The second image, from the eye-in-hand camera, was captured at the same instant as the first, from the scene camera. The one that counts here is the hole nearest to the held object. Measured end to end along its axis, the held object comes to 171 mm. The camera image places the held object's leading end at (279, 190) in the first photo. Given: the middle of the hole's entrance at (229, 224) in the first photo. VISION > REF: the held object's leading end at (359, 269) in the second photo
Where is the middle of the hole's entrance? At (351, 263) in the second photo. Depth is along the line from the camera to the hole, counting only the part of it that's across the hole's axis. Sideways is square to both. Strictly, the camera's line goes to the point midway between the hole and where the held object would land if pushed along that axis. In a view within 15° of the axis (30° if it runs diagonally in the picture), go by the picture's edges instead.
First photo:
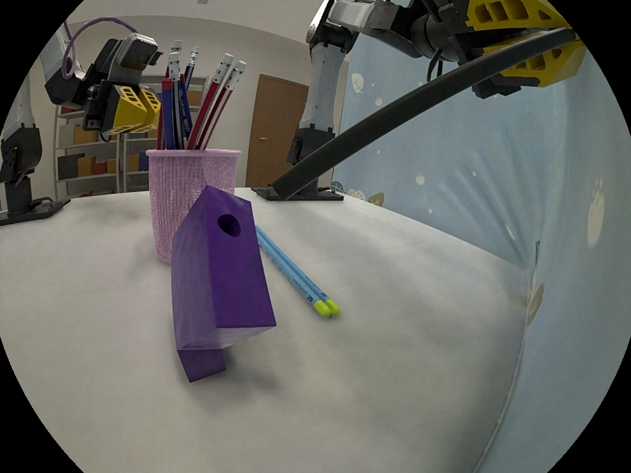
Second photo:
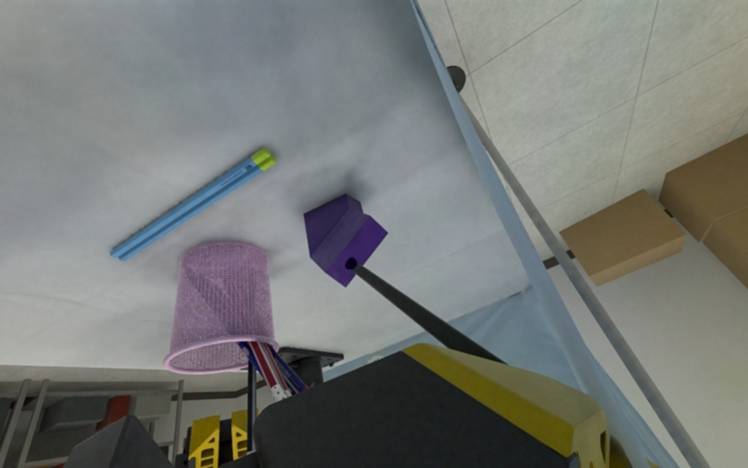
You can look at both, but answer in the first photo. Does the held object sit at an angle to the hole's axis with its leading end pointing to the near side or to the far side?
Near side

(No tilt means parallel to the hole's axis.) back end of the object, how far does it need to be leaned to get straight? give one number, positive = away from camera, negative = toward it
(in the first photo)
-5°

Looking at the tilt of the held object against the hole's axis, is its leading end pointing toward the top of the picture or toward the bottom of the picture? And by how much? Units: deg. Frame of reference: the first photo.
Up, 6°

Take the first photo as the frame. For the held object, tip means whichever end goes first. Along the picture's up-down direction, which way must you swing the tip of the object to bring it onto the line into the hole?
Downward

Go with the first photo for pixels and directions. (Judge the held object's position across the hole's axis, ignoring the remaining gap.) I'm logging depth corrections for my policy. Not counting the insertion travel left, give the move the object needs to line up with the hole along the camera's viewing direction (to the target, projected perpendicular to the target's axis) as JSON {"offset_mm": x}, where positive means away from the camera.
{"offset_mm": -3.1}

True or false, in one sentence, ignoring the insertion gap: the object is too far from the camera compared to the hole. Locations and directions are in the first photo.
True, it is too far from the camera.

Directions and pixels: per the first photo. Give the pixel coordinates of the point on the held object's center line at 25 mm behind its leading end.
(345, 144)

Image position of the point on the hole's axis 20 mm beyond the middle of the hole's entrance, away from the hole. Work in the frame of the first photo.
(263, 189)

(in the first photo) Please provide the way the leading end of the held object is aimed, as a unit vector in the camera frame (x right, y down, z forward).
[-0.81, 0.48, 0.34]

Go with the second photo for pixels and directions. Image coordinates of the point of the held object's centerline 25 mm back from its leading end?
(371, 279)

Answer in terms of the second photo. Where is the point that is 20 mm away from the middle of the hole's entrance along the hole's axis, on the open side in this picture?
(362, 272)

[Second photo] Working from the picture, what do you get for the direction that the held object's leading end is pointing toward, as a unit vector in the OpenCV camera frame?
[-0.36, -0.12, 0.93]

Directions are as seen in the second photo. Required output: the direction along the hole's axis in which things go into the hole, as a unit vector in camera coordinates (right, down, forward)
[-0.45, -0.21, 0.87]

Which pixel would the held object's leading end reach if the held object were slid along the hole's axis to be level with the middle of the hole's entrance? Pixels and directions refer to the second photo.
(346, 260)

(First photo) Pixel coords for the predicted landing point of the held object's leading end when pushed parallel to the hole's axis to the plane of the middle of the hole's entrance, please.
(240, 227)

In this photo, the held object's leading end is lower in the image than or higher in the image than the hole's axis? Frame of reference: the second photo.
Higher

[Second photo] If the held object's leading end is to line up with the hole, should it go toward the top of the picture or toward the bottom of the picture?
Down
